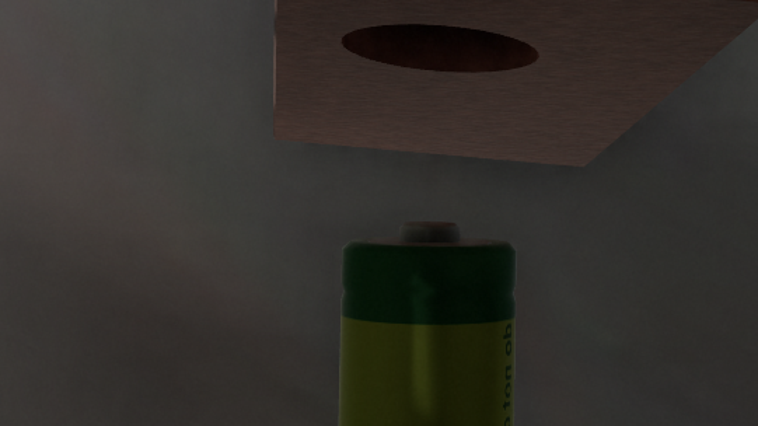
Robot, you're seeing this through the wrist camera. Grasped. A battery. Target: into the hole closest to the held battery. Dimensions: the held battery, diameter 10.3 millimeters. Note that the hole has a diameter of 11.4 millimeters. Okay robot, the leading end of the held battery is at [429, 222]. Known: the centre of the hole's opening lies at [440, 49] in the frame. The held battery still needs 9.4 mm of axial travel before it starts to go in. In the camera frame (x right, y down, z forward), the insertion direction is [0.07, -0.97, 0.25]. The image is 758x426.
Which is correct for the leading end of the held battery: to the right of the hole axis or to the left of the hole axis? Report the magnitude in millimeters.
right, 0.2 mm
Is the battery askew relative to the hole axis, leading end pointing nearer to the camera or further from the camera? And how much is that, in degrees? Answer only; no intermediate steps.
nearer, 11°
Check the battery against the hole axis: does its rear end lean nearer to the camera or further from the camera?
further
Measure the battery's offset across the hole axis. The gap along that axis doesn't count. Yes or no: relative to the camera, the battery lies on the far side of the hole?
Yes
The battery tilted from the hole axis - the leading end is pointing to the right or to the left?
left
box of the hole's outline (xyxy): [341, 24, 539, 72]
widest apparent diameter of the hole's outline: 199 px
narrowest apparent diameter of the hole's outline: 46 px
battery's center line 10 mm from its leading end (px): [426, 394]
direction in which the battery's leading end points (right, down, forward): [0.02, -1.00, 0.06]
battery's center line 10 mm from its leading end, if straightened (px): [416, 396]
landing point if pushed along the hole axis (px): [441, 68]
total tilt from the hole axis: 11°
